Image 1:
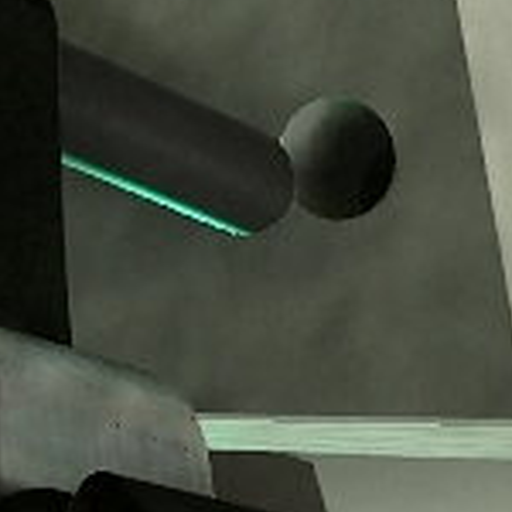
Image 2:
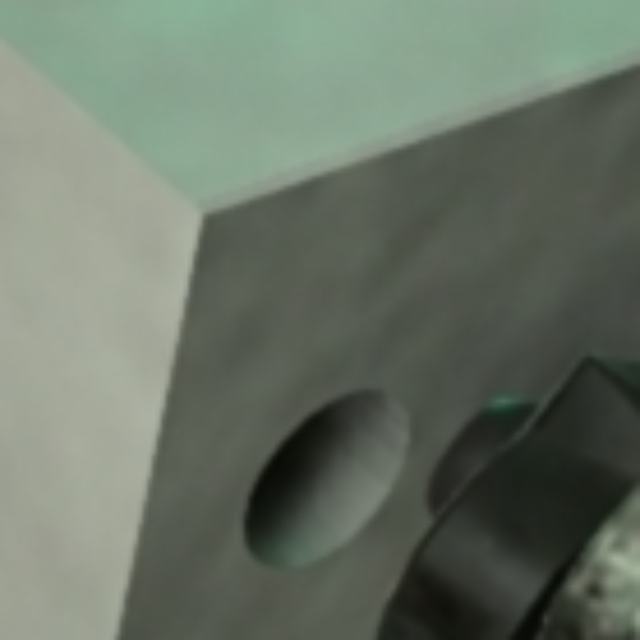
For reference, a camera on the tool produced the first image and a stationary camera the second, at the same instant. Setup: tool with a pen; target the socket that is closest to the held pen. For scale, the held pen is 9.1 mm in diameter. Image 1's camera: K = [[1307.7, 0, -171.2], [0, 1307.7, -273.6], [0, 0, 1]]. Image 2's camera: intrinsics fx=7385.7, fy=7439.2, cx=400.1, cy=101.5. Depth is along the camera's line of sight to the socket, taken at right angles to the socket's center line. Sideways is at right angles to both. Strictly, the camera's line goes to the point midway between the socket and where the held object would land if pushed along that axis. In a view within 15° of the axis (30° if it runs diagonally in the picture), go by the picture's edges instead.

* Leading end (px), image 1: (264, 188)
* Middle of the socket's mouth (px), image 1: (335, 157)
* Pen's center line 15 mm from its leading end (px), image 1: (145, 136)
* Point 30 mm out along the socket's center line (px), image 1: (159, 66)
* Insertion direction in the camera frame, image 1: [0.68, 0.43, 0.59]
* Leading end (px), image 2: (469, 456)
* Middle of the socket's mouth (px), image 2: (327, 479)
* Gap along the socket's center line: 5.1 mm
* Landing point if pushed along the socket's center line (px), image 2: (406, 401)
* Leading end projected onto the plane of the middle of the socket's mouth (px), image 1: (291, 200)
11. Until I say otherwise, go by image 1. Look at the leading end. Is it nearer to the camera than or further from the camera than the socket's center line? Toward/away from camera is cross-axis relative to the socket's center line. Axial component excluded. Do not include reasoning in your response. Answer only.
Further
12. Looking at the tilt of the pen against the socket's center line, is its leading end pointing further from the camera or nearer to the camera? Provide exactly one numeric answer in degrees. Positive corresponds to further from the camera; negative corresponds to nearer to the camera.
-12.9
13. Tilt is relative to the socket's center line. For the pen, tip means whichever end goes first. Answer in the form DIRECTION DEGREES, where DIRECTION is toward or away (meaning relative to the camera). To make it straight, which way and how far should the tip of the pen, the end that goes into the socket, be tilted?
away 12.9
